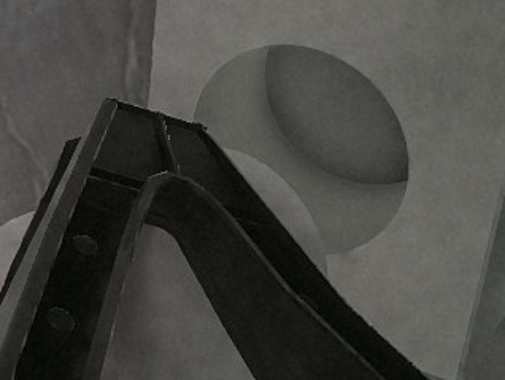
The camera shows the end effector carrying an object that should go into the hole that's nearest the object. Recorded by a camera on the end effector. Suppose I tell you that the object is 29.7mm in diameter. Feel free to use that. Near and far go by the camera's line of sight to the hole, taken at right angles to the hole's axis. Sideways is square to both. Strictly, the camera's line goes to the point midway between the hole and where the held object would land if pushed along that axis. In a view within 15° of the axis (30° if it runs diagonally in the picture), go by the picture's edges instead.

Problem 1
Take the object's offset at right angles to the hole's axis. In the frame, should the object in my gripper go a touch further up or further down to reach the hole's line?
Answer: up

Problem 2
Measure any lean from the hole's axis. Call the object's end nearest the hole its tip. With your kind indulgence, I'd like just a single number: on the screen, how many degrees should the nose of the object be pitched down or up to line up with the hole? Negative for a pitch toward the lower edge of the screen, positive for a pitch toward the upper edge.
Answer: +12°
